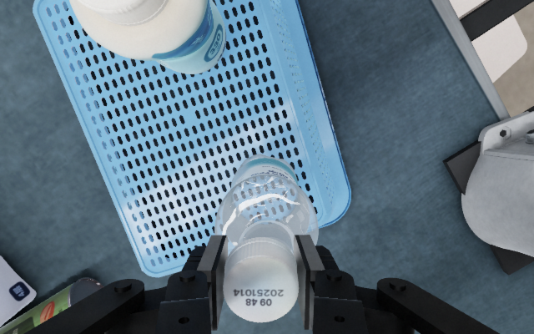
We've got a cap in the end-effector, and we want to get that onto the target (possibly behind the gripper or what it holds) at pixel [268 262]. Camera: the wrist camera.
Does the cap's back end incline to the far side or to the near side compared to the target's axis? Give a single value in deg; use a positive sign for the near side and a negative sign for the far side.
-4
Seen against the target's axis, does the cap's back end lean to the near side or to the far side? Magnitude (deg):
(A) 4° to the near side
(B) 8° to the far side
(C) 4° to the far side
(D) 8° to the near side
C
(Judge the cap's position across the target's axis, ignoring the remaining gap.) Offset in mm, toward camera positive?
3 mm
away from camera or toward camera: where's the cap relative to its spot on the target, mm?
toward camera, 3 mm
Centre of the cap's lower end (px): (261, 270)
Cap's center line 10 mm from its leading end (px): (260, 283)
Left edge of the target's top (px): (240, 263)
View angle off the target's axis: 25°
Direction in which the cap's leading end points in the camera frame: [-0.01, -0.24, 0.97]
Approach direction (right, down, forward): [-0.02, -0.18, 0.98]
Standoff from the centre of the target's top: 15 mm
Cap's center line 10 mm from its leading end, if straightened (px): (261, 282)
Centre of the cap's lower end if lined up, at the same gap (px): (268, 277)
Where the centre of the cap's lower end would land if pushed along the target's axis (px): (261, 255)
